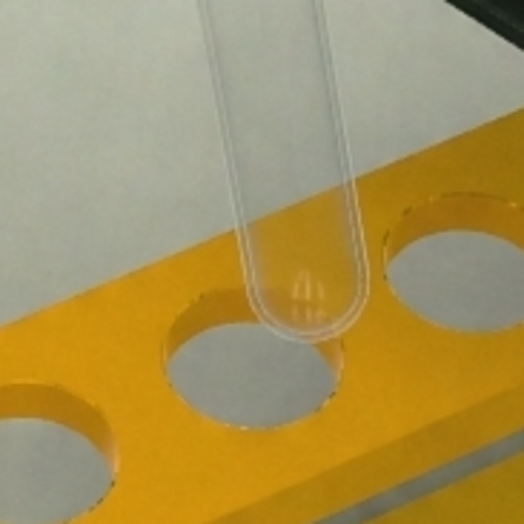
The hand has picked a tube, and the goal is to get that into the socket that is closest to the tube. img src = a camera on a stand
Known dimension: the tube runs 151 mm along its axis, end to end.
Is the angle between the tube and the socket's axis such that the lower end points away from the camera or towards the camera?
towards

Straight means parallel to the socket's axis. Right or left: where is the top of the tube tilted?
left

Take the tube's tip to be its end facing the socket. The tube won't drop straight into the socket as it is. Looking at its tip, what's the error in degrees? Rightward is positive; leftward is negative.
+12°

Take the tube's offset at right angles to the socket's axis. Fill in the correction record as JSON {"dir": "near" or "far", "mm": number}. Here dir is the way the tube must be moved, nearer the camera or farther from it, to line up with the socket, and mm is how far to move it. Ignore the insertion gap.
{"dir": "far", "mm": 3}

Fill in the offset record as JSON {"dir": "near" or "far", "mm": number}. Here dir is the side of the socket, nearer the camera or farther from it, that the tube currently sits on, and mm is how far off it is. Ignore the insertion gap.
{"dir": "near", "mm": 3}

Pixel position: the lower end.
(316, 328)

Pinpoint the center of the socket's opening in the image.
(253, 355)

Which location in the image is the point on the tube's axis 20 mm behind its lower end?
(294, 199)

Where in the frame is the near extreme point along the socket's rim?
(245, 426)

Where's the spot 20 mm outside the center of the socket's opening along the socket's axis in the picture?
(263, 251)

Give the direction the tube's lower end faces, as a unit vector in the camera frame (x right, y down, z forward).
[0.11, 0.79, 0.60]

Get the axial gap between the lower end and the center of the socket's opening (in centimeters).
1.0

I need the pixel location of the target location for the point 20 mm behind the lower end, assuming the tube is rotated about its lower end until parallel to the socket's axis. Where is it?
(327, 223)

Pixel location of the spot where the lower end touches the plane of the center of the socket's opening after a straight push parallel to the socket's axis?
(310, 378)
